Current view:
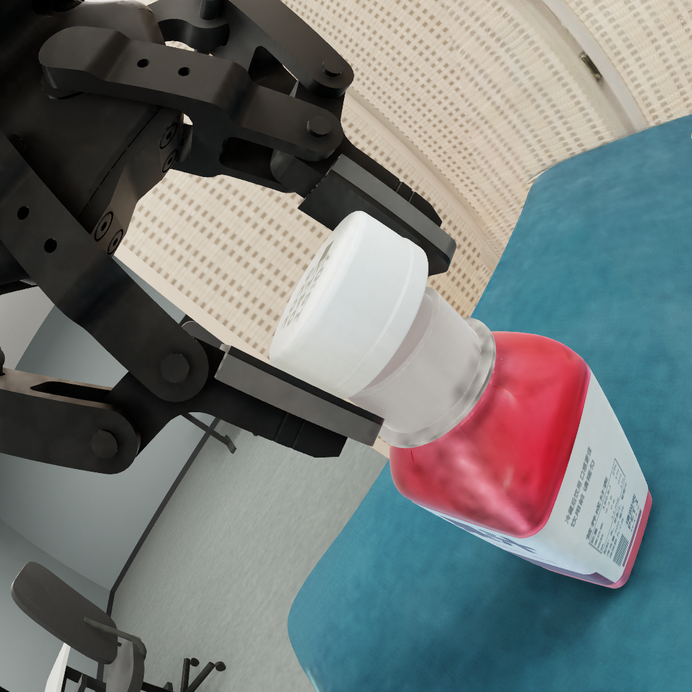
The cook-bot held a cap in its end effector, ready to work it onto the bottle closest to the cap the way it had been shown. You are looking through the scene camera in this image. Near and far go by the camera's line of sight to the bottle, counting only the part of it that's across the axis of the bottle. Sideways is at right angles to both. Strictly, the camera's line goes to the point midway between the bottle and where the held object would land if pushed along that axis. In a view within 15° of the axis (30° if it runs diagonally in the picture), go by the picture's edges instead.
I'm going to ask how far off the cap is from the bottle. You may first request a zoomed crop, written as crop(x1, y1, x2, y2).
crop(260, 210, 550, 500)
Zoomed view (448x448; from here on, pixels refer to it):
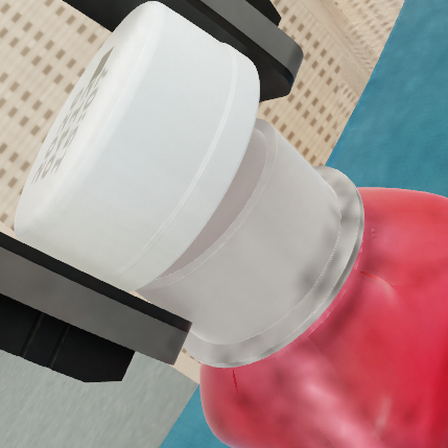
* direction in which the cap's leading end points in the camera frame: [0.84, 0.45, 0.31]
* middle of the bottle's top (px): (193, 199)
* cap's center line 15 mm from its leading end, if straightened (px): (98, 105)
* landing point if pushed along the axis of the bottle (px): (201, 194)
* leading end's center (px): (173, 170)
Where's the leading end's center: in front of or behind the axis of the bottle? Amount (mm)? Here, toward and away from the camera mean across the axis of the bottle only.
in front, 1.3 mm
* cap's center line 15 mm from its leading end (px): (87, 120)
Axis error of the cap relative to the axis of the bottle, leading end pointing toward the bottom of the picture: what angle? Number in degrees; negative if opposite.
-10.2
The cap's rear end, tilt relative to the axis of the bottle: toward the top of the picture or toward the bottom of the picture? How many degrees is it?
down, 10.2°
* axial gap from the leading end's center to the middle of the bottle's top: 6.2 mm
